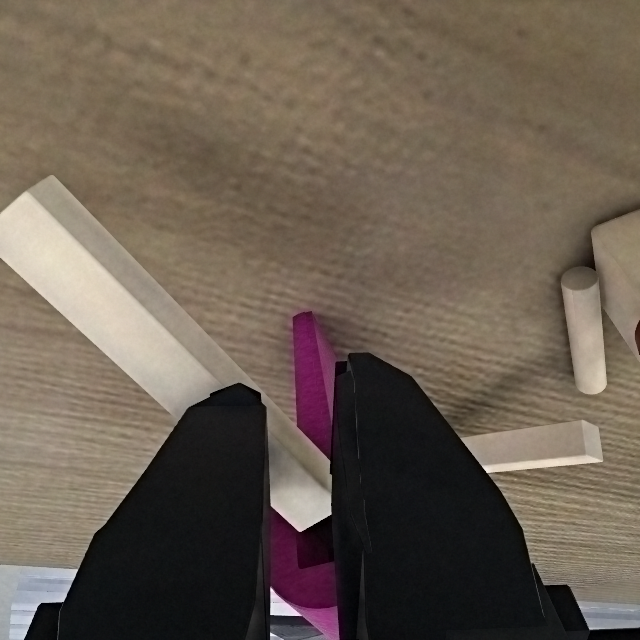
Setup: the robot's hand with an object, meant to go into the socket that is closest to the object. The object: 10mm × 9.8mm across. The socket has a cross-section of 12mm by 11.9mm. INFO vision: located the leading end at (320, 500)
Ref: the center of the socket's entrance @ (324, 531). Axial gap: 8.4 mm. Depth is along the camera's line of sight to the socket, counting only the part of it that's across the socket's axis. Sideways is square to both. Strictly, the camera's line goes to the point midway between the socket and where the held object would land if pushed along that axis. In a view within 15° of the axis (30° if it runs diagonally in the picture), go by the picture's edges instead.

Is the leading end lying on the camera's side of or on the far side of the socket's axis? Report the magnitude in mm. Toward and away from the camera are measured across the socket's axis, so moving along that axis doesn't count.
0.4 mm to the far side

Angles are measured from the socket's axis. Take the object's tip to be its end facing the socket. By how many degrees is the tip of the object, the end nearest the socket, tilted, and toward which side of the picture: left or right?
6° to the right

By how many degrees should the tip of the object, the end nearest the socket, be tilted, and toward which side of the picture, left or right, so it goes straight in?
6° to the left

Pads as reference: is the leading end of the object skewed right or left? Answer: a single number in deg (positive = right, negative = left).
+37

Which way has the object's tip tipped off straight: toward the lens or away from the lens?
Toward the lens, by 22°.

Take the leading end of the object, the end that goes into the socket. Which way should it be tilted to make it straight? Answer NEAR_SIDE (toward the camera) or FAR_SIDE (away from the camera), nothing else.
FAR_SIDE

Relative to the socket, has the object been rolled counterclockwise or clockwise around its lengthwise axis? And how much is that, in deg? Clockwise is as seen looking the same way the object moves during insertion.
6° counterclockwise

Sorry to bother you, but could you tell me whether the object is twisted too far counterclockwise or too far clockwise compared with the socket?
Counterclockwise

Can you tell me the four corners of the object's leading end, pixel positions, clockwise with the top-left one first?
(298, 493), (340, 468), (344, 508), (299, 534)

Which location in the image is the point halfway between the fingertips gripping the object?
(299, 436)

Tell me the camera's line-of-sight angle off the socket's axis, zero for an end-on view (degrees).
30

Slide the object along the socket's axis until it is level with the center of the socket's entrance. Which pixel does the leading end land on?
(335, 519)

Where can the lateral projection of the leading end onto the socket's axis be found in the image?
(309, 512)

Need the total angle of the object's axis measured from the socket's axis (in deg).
22
